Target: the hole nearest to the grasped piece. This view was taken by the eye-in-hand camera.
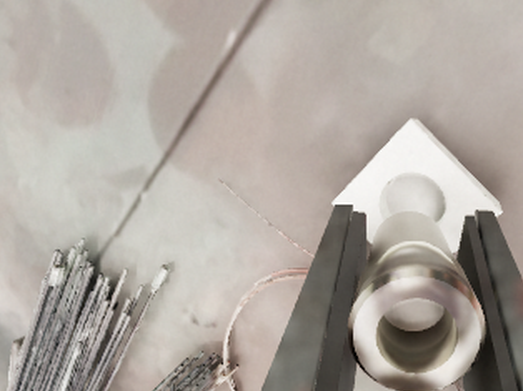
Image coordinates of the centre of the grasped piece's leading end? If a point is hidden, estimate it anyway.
(408, 246)
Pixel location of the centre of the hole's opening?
(411, 205)
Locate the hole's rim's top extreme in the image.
(412, 171)
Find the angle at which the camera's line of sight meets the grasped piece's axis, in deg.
18.1
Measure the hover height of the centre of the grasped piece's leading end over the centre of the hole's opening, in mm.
23.2
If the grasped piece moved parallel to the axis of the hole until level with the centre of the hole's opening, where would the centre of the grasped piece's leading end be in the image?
(420, 224)
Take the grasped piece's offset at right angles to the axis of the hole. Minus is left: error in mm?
3.2 mm
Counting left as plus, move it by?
3.2 mm
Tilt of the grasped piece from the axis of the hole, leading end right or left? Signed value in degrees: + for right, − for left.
-12.2
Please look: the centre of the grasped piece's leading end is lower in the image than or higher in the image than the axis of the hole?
lower
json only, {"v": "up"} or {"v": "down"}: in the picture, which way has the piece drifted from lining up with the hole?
{"v": "down"}
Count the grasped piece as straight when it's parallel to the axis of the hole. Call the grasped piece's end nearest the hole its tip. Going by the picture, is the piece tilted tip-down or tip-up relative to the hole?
tip-down
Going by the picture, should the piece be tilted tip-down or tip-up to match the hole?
tip-up
